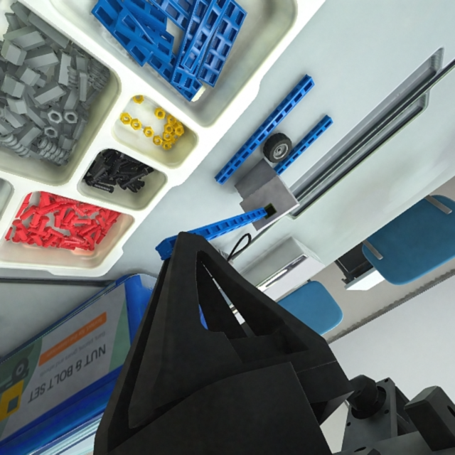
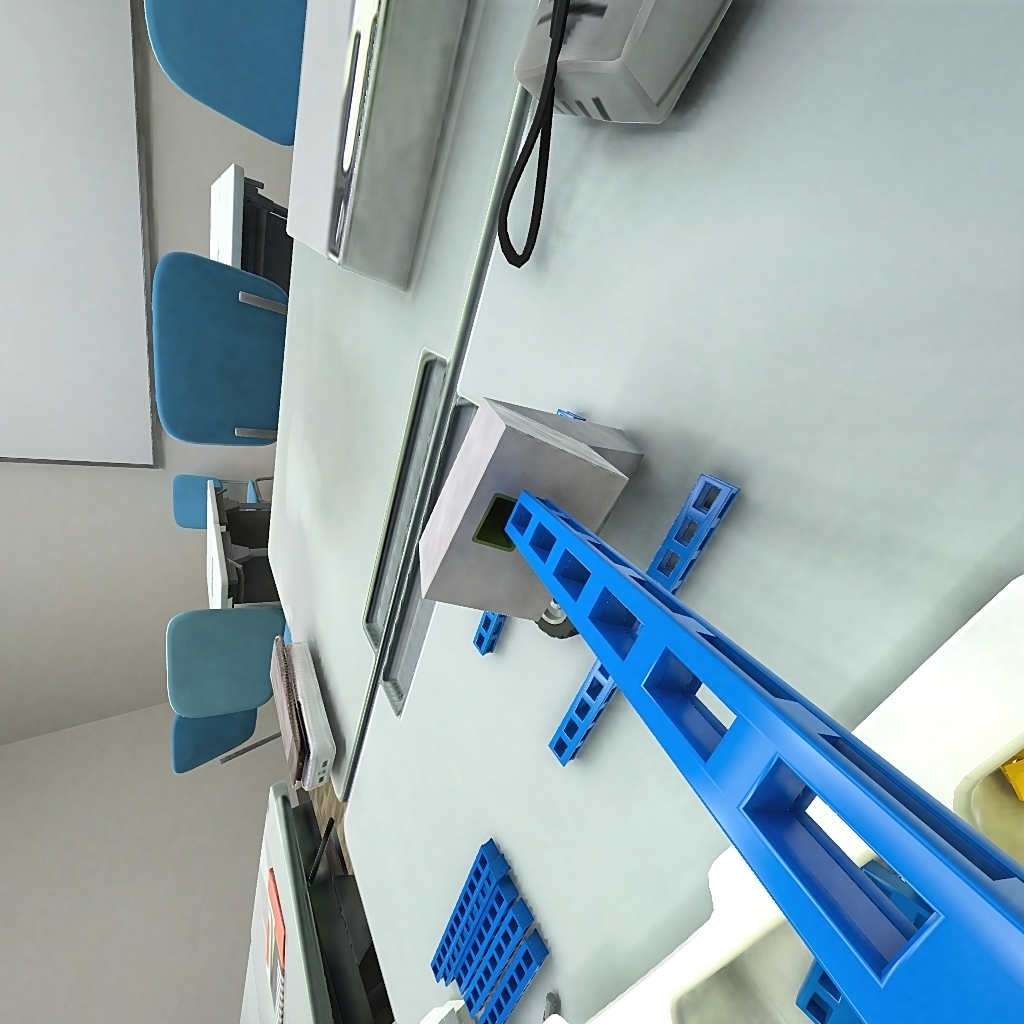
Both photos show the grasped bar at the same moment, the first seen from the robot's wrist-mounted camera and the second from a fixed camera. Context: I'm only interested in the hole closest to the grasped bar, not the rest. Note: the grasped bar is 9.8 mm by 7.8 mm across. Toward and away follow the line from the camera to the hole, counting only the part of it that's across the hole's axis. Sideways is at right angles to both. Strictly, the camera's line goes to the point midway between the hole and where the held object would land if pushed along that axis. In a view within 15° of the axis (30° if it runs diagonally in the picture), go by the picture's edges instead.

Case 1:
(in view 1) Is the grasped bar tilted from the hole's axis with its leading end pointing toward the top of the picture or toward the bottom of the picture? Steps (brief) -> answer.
Leading end at (261, 213)
50 mm back along its center line: (237, 222)
If it were straight, that would be at (244, 214)
The difference has a component of 8.2 px toward the bottom of the picture
At about 1.3 px/mm, that's 8.2 / 1.3 = 6.3 mm
Its rear end leans asin(6.3 / 50) = 7° that way, so its leading end points toward the top of the picture
Answer: Up
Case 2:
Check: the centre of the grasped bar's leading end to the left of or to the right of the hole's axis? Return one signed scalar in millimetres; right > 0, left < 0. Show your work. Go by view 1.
Leading end at (261, 213), hole at (268, 211)
Gap along the axis ≈ 4.8 mm
Pushed straight in, it lands at (262, 213)
Its miss has a component of 5.8 px left
Scale that way ≈ 1.0 px/mm
Offset = 5.8 / 1.0 = 5.8 mm
Answer: -5.8
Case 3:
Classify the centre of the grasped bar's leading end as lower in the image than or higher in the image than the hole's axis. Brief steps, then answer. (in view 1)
Leading end at (261, 213), hole at (268, 211)
Gap along the axis ≈ 4.8 mm
Pushed straight in, it lands at (262, 213)
Its miss has a component of 1.9 px toward the bottom of the picture
Scale that way ≈ 1.02 px/mm
Offset = 1.9 / 1.02 = 1.9 mm
Answer: Lower
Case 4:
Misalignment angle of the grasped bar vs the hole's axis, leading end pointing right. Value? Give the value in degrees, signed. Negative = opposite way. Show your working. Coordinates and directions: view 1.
Leading end at (261, 213)
50 mm back along its center line: (237, 222)
If it were straight, that would be at (244, 214)
The difference has a component of 7.3 px left
At about 1.22 px/mm, that's 7.3 / 1.22 = 6.0 mm
Its rear end leans asin(6.0 / 50) = 7° that way, so its leading end points right
Answer: +7
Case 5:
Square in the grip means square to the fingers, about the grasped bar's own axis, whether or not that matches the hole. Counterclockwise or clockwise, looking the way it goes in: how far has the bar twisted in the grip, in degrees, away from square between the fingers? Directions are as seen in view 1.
clockwise, 13 degrees
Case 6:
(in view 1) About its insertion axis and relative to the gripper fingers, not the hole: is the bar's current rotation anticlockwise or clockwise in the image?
clockwise
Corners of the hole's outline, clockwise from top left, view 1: (260, 210), (270, 203), (276, 211), (266, 218)
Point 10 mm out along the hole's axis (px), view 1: (266, 211)
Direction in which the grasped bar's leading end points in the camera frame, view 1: [0.50, -0.19, 0.84]
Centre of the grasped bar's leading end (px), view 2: (528, 515)
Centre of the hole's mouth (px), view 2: (504, 523)
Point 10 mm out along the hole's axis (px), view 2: (515, 548)
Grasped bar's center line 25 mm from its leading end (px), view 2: (579, 567)
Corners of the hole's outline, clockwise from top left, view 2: (496, 496), (533, 509), (511, 549), (475, 538)
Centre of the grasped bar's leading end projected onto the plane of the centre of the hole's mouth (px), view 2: (522, 505)
